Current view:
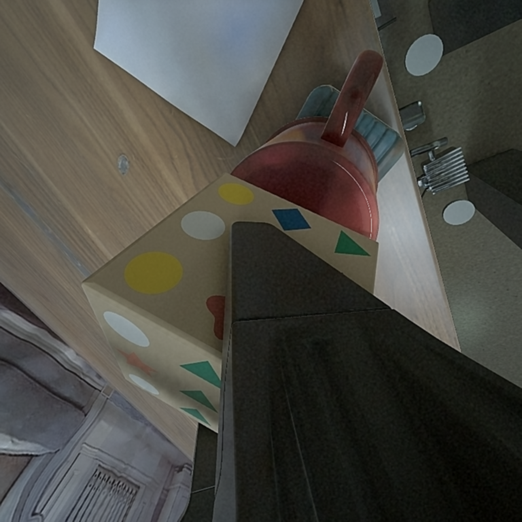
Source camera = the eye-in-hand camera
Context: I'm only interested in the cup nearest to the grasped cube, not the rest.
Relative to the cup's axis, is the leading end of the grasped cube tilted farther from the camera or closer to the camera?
Closer

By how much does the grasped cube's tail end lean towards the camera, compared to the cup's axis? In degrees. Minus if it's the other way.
-10

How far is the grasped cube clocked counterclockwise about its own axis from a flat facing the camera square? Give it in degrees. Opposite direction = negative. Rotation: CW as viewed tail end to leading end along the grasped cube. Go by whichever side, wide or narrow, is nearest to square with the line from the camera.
4

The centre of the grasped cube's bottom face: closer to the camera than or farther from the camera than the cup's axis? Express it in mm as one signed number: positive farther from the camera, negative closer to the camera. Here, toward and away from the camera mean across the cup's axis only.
0.5

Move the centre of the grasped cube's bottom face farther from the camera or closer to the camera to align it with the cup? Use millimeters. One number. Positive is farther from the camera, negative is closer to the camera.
-0.5

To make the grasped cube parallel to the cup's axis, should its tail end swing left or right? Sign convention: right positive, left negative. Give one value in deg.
3

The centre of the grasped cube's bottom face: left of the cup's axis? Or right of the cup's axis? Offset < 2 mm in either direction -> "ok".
ok

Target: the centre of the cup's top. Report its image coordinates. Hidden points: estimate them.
[290, 230]

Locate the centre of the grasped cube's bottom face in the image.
[275, 260]

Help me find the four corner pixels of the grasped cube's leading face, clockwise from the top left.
[224, 170], [380, 241], [312, 325], [209, 273]

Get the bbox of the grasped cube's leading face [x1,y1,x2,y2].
[209, 170, 380, 325]

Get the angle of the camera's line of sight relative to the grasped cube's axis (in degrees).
45

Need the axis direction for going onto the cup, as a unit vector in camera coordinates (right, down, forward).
[0.29, -0.52, 0.80]

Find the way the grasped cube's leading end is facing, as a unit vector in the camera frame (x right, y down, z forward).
[0.38, -0.61, 0.69]

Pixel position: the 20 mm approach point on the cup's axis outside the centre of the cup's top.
[281, 249]

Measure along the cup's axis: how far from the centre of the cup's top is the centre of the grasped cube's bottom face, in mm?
29.3 mm

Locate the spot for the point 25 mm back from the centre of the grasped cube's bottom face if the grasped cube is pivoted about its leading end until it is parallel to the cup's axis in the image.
[257, 300]

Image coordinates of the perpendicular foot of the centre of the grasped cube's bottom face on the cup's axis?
[276, 260]

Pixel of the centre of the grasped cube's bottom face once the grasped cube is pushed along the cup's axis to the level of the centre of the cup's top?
[290, 230]

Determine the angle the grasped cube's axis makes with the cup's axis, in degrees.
10
